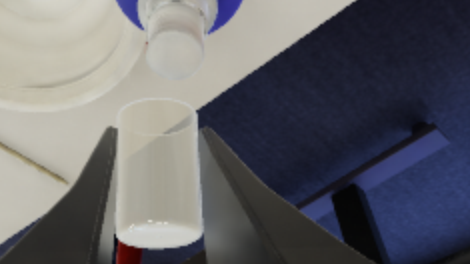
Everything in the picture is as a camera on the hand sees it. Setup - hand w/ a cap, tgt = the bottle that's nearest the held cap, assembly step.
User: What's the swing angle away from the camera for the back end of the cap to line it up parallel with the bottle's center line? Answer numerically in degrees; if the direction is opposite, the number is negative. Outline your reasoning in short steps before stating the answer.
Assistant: If it were straight, the cap would be seen about 40° from end-on
It's seen about 62° from end-on
Its back end leans 62 - 40 = 22° away from the camera, so its leading end points towards the camera
=> -22
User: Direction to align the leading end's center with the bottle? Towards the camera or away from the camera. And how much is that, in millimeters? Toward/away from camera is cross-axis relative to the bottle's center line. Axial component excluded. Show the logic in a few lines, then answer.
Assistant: Leading end at [157, 117], bottle at [174, 57]
Gap along the axis ≈ 18.1 mm
Pushed straight on, it lands at [159, 79]
Its miss has a component of 23.2 px away from the camera
Scale that way ≈ 2.76 px/mm
Offset = 23.2 / 2.76 = 8.4 mm
=> 8.4 mm towards
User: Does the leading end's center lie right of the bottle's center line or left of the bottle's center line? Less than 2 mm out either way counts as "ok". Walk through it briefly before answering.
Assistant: Leading end at [157, 117], bottle at [174, 57]
Gap along the axis ≈ 18.1 mm
Pushed straight on, it lands at [159, 79]
Its miss has a component of 13.7 px left
Scale that way ≈ 3.33 px/mm
Offset = 13.7 / 3.33 = 4.1 mm
=> left
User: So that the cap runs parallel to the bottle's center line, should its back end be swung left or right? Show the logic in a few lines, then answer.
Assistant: Leading end at [157, 117]
30 mm back along its center line: [159, 222]
If it were straight, that would be at [151, 200]
The difference has a component of 9.1 px right
At about 4.13 px/mm, that's 9.1 / 4.13 = 2.2 mm
Its back end leans asin(2.2 / 30) = 4° that way, so its leading end points left
=> left
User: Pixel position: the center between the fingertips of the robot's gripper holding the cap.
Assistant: [155, 136]
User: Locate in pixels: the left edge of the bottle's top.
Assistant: [145, 55]
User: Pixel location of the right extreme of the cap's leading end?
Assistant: [196, 117]
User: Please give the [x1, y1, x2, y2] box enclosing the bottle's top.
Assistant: [145, 31, 203, 81]
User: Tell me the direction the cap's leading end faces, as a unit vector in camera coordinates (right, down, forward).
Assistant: [-0.03, -0.88, 0.47]
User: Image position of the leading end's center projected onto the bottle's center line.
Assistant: [173, 94]
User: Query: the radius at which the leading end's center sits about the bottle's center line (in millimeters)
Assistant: 9.4
